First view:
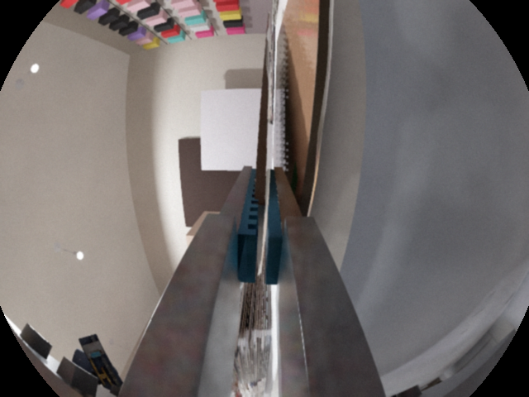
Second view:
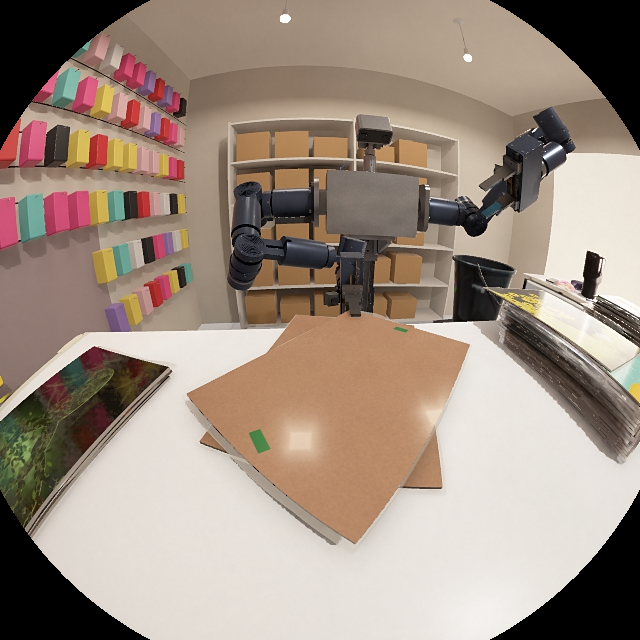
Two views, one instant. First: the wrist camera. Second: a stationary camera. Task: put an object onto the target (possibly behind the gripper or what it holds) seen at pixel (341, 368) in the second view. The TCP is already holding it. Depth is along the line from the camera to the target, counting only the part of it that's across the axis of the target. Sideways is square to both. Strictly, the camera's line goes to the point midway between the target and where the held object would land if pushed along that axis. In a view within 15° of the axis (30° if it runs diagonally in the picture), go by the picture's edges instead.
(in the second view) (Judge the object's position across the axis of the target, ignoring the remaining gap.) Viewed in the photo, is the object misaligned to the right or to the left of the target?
Right
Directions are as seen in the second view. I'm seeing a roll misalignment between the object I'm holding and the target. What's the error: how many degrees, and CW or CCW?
27° CW
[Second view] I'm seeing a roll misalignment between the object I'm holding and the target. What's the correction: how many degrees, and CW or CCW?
27° CCW
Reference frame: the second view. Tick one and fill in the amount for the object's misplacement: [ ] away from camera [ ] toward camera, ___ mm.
Toward camera, 20.2 mm
